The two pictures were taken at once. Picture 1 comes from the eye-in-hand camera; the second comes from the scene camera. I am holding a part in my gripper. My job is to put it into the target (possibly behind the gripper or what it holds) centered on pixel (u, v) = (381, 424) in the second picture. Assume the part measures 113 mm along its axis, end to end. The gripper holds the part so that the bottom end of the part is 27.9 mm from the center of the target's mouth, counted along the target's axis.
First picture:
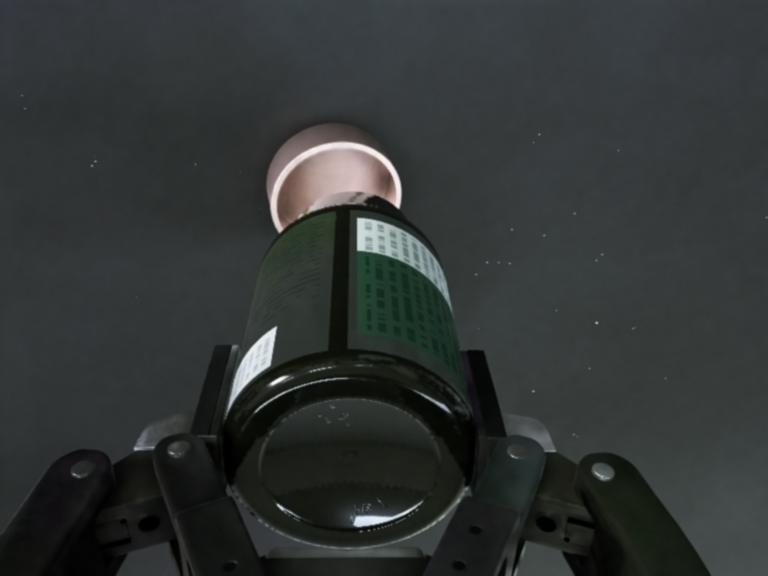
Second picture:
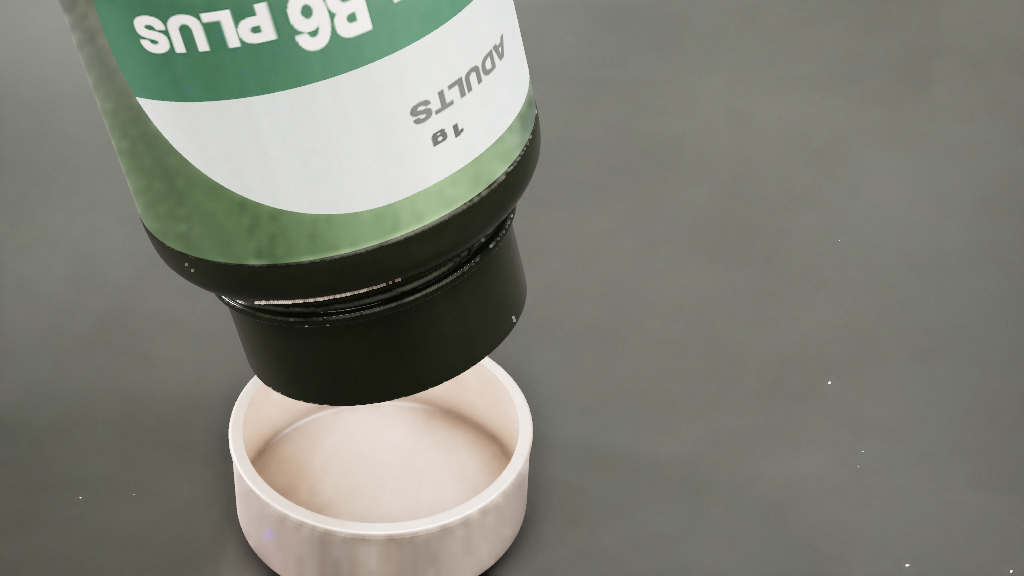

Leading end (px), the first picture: [352, 249]
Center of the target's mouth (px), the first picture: [337, 202]
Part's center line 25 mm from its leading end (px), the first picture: [352, 283]
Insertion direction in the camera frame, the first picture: [-0.24, -0.60, 0.76]
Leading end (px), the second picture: [386, 314]
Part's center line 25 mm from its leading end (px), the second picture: [348, 188]
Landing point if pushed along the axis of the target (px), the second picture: [387, 437]
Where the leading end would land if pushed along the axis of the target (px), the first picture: [338, 210]

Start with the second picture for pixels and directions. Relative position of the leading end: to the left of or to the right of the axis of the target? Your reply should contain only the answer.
Right

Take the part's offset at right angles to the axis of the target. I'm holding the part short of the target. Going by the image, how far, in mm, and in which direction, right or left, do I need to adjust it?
1.0 mm, left

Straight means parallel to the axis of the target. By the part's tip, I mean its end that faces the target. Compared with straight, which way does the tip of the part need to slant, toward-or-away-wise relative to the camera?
Away from the camera

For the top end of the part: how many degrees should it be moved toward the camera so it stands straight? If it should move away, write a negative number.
+5°

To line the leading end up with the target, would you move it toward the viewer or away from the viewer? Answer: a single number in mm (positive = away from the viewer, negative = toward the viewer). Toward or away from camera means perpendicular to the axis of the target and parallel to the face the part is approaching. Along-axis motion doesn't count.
3.5

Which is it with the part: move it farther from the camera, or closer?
Move it farther from the camera, 3.5 mm.
